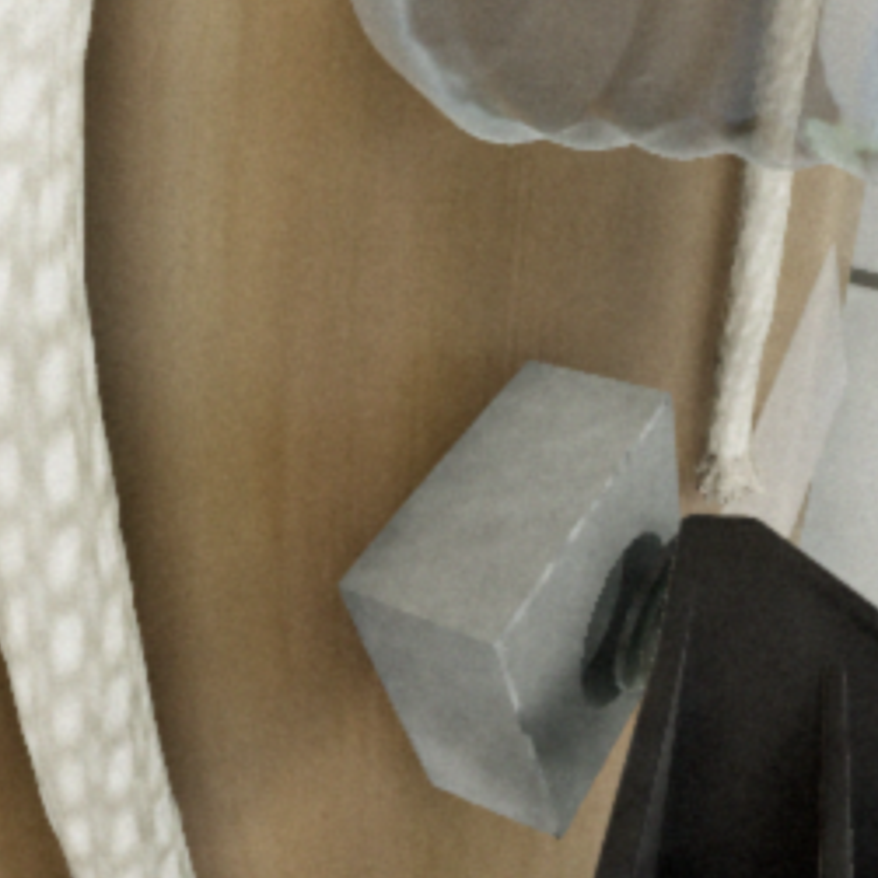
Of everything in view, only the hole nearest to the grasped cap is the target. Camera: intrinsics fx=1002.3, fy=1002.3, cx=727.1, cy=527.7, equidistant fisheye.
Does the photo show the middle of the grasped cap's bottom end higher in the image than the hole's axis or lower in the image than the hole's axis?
Higher
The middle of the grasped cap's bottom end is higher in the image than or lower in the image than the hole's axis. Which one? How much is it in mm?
4.5 mm higher
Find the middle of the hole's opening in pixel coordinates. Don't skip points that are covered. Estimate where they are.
(625, 620)
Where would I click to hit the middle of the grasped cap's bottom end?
(662, 603)
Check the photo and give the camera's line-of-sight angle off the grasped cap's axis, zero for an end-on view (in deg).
73.1
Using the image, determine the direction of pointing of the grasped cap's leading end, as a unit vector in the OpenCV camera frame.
[-0.89, -0.38, 0.26]
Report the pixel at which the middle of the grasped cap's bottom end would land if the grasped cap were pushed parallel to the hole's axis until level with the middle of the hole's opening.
(630, 593)
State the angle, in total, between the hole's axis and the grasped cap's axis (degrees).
7.2
